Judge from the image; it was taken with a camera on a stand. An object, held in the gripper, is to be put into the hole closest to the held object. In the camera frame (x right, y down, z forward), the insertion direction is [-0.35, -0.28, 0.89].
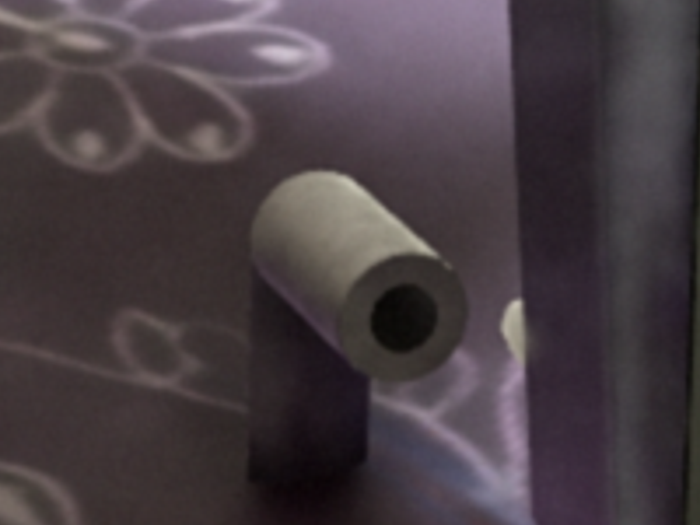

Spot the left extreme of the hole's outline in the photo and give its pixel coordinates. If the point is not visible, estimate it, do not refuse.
(369, 322)
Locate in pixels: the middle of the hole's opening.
(404, 318)
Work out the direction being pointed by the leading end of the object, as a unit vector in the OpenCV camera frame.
[-0.28, -0.41, 0.87]
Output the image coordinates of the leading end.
(518, 310)
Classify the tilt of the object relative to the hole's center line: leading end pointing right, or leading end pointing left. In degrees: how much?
Unclear from this view: somewhere between 5.0 degrees left and 29.0 degrees right. A closer look or another angle would help.
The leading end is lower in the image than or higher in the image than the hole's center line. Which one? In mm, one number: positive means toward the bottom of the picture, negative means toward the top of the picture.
-6
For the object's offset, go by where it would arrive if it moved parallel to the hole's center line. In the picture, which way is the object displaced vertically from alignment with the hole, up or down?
Up
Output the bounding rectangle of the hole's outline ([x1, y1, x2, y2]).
[369, 284, 438, 352]
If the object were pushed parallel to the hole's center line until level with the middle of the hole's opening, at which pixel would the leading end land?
(450, 251)
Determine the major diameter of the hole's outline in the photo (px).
72 px
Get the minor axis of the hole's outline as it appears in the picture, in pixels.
63 px
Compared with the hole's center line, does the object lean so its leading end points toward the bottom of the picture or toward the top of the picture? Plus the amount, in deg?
Unclear from this view: somewhere between 23.0 degrees up and 11.0 degrees down. A closer look or another angle would help.
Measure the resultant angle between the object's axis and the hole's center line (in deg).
8.7 degrees
